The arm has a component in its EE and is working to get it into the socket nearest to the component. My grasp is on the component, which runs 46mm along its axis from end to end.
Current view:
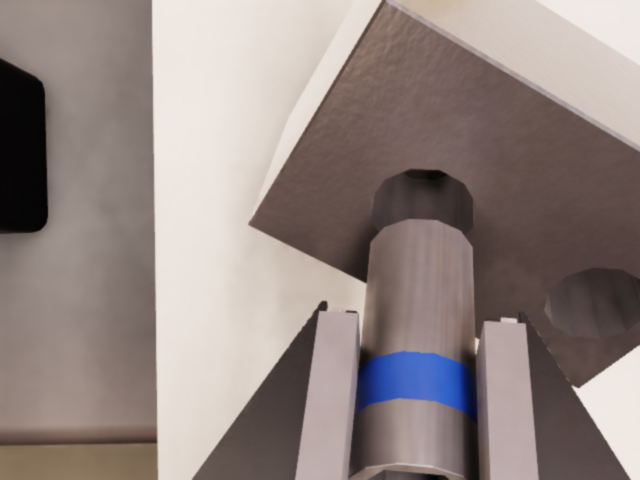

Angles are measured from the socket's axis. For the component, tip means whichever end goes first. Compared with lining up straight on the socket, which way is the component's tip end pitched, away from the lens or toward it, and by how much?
Toward the lens, 10°

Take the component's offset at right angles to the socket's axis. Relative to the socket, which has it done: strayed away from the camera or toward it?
away

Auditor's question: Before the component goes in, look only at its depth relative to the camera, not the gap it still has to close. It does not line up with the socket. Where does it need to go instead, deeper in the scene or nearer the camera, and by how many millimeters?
Nearer the camera, 4.7 mm
